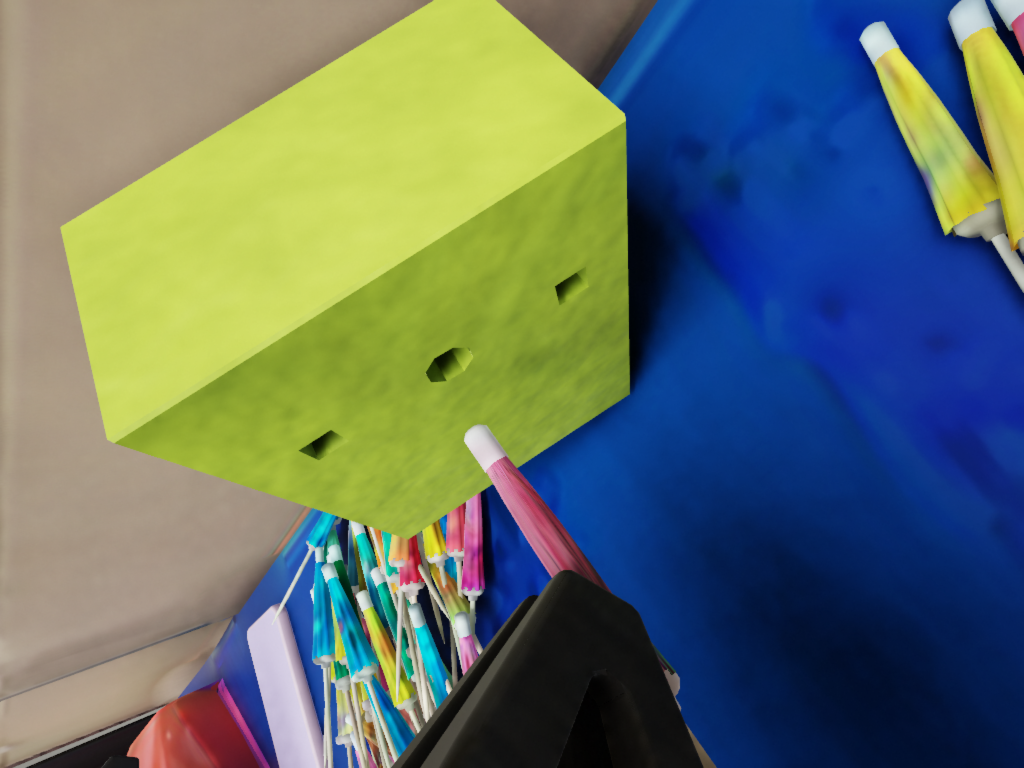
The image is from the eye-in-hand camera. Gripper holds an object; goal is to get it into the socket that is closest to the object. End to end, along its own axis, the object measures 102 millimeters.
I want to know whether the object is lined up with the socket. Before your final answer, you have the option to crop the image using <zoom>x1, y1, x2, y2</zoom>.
<zoom>290, 270, 610, 590</zoom>
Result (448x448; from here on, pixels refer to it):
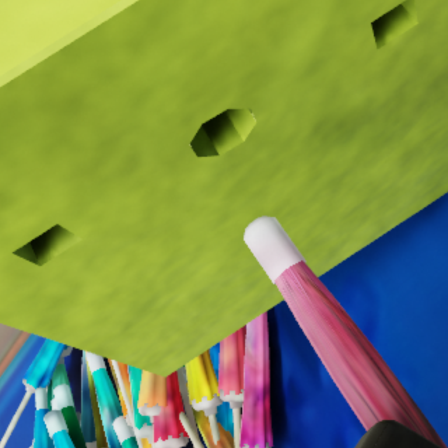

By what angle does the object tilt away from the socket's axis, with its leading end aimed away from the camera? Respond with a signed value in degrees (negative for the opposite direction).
-4.8

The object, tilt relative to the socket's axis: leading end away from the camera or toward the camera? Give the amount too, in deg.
toward, 4.8°

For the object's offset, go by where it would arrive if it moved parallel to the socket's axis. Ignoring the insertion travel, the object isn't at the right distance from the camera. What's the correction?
Bring it closer to the camera.

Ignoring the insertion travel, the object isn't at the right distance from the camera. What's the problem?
It's too far from the camera.

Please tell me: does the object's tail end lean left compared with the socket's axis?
no

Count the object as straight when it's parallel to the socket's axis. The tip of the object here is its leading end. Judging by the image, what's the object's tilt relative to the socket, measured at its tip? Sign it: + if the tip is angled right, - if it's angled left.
-3.4°

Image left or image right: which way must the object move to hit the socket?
Image right

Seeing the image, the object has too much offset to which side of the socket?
The left
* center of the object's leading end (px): (255,223)
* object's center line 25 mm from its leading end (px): (366,382)
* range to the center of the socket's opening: 9.8 cm
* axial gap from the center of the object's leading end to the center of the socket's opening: 10.2 mm
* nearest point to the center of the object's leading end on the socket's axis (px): (260,192)
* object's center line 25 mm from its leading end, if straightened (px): (355,387)
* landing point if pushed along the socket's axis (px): (221,165)
